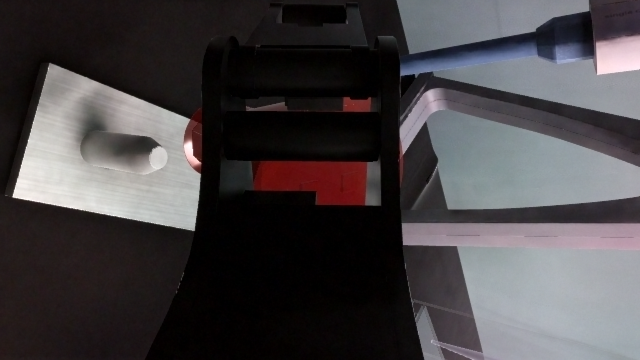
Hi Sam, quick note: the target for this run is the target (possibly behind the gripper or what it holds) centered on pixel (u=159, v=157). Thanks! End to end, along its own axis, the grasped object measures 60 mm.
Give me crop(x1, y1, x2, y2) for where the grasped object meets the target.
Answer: crop(130, 60, 280, 210)
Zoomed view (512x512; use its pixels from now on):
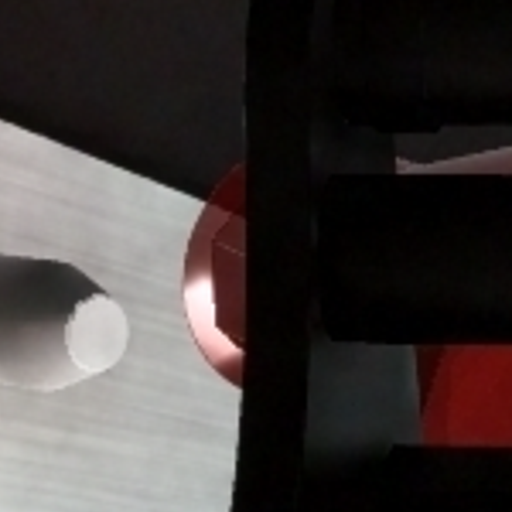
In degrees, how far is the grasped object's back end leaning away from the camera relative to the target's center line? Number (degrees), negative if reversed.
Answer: -13
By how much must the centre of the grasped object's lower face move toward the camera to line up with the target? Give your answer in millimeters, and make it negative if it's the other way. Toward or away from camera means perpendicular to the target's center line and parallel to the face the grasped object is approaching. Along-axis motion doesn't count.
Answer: +3.7
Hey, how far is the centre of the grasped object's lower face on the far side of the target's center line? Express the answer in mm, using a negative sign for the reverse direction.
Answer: +3.7
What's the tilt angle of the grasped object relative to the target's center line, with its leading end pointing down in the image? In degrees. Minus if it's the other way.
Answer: -10
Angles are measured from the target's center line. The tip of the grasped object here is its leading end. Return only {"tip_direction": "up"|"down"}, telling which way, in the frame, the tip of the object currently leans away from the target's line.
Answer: {"tip_direction": "up"}
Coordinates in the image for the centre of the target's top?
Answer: [99, 333]
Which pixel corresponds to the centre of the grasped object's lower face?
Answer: [305, 270]
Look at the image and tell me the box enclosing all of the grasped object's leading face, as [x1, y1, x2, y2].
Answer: [180, 135, 420, 400]
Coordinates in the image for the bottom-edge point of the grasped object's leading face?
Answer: [277, 400]
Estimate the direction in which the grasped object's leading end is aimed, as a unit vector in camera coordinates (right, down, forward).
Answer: [-0.63, -0.27, 0.73]
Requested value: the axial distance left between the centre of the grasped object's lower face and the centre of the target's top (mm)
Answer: 24.9
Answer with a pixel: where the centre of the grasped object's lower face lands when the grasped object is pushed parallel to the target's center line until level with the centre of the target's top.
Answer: [138, 251]
